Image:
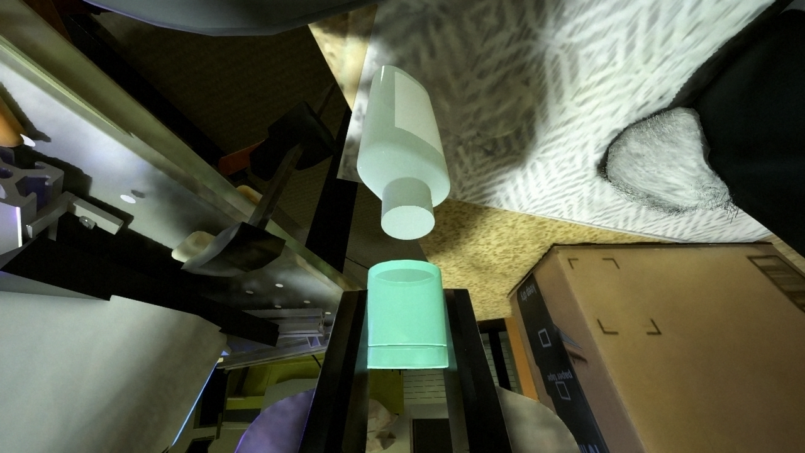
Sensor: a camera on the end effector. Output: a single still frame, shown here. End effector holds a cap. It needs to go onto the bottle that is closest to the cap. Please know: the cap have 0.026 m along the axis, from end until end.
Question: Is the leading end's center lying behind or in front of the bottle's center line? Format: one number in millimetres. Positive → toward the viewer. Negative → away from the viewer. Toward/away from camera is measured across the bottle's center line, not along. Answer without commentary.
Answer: -6.6

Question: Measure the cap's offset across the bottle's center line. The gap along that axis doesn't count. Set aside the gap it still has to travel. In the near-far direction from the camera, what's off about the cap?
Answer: It's too far from the camera.

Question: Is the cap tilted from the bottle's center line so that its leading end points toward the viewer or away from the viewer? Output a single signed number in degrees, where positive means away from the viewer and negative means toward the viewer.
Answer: -10

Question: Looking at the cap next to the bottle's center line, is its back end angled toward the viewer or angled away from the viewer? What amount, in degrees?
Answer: 10 degrees away

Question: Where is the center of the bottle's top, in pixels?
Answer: [407, 224]

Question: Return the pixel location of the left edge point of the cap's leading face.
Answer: [368, 272]

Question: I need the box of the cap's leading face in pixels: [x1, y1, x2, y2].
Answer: [368, 259, 441, 282]

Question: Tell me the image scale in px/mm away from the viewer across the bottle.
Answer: 1.9

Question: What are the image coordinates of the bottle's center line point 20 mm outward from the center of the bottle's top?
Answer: [410, 280]

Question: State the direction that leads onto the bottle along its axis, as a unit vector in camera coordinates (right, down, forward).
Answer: [-0.02, -0.78, 0.63]

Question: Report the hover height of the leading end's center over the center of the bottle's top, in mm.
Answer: 14.0

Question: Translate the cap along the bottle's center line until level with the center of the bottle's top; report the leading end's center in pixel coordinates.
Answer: [403, 236]
